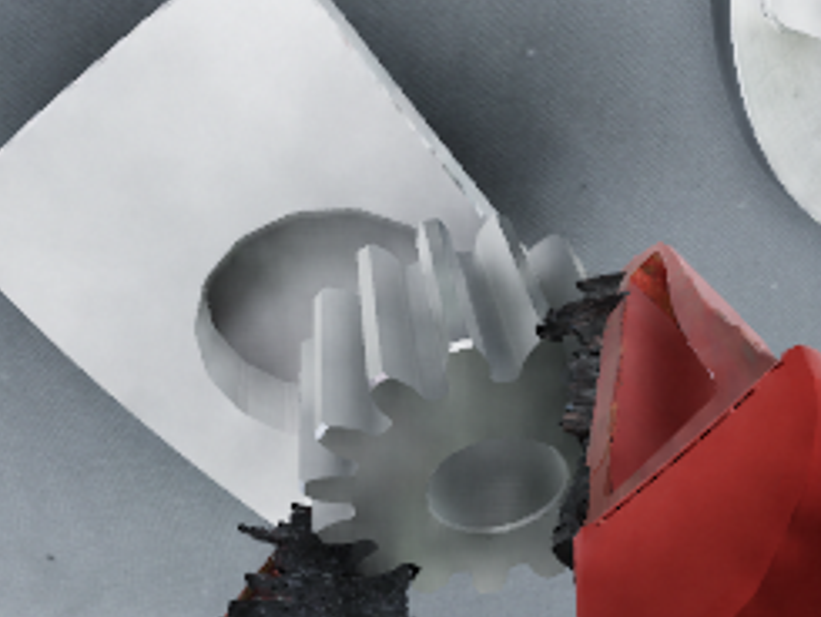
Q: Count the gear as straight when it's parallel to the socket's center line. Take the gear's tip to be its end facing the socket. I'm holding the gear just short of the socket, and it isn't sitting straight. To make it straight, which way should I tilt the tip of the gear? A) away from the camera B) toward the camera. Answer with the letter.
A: A
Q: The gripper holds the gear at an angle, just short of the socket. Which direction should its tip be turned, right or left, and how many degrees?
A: Left, 4 degrees
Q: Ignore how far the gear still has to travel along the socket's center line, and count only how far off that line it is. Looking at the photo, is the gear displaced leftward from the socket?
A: No
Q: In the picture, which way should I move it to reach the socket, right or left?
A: left
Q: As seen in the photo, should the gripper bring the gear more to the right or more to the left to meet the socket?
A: It should bring it more to the left.
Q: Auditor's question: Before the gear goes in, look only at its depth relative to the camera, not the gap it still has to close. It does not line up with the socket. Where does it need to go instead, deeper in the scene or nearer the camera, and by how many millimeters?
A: Deeper in the scene, 5.1 mm
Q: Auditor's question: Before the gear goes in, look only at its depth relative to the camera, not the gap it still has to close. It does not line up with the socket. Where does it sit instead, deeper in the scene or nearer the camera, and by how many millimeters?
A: Nearer the camera, 5.1 mm
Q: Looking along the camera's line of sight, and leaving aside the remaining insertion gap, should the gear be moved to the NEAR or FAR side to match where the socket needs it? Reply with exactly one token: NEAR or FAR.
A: FAR
